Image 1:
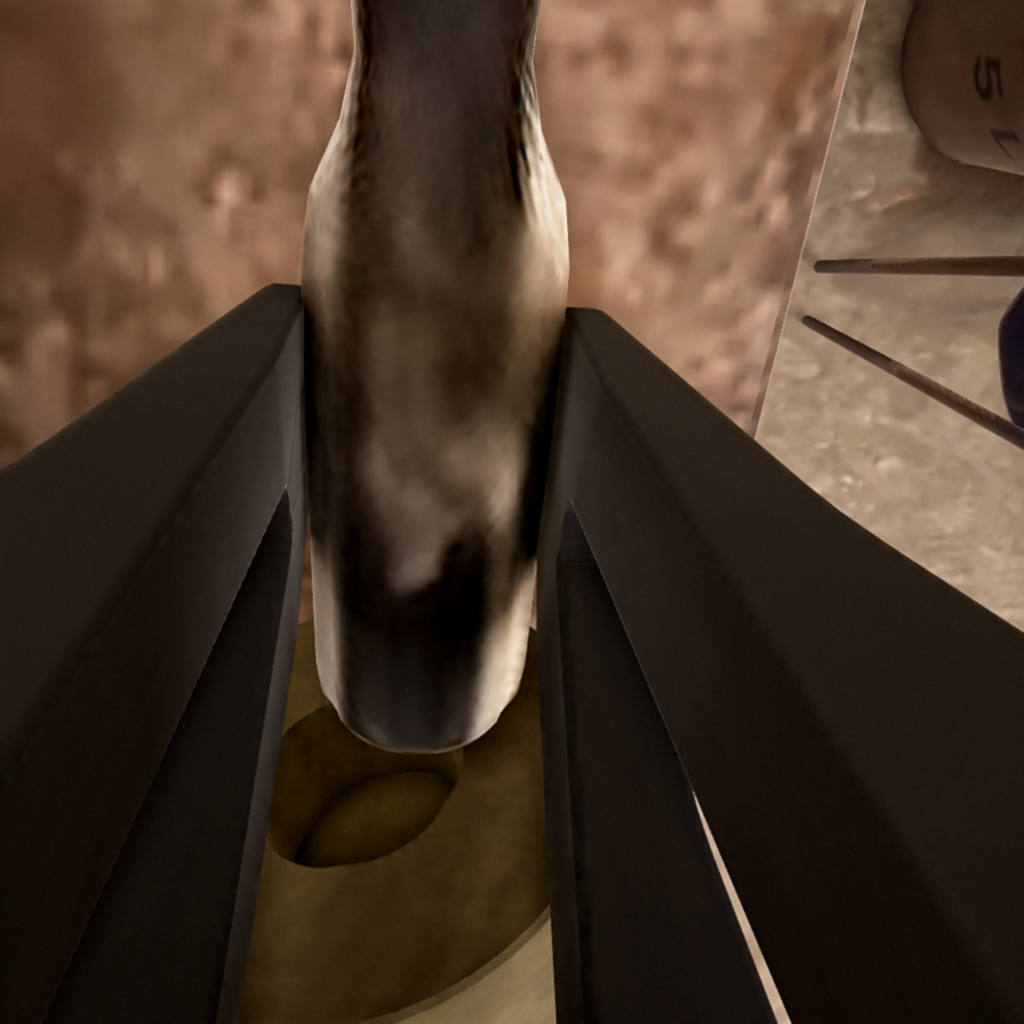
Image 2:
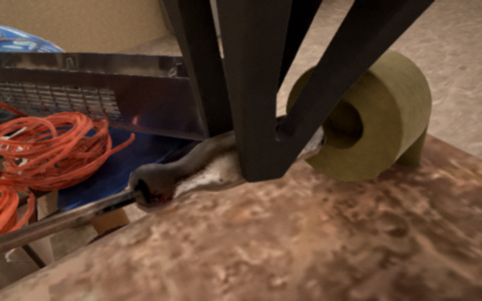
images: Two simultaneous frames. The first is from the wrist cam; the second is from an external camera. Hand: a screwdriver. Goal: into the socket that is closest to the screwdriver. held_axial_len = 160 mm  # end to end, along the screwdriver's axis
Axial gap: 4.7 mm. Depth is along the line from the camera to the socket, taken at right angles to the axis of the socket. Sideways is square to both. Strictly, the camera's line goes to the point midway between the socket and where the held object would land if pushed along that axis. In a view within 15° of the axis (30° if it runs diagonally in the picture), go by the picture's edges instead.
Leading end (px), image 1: [420, 701]
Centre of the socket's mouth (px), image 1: [356, 771]
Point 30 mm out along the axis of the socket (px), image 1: [248, 516]
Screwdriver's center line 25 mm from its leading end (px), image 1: [426, 468]
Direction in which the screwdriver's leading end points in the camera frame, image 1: [-0.07, 0.82, 0.56]
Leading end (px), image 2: [313, 130]
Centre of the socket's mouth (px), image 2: [337, 124]
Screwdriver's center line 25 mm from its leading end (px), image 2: [260, 149]
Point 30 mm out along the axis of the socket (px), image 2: [291, 153]
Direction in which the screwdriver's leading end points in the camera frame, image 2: [0.82, -0.29, 0.49]
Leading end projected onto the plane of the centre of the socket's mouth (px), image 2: [319, 126]
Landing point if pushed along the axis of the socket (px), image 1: [431, 735]

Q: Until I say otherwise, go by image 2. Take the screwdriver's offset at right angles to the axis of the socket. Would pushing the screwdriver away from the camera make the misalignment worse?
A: Yes

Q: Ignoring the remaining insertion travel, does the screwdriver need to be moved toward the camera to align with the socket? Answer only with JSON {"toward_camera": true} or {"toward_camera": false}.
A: {"toward_camera": true}

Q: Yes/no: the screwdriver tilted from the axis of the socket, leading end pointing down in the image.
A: Yes

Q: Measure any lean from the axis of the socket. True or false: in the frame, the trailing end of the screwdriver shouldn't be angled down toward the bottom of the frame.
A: False

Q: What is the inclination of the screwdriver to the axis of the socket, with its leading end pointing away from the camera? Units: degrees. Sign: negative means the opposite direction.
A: -12

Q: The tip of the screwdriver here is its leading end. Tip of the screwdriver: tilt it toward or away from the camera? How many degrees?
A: Away, 12°

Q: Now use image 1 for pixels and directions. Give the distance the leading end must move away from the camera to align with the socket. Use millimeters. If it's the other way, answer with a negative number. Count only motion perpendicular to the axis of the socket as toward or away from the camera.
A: -1
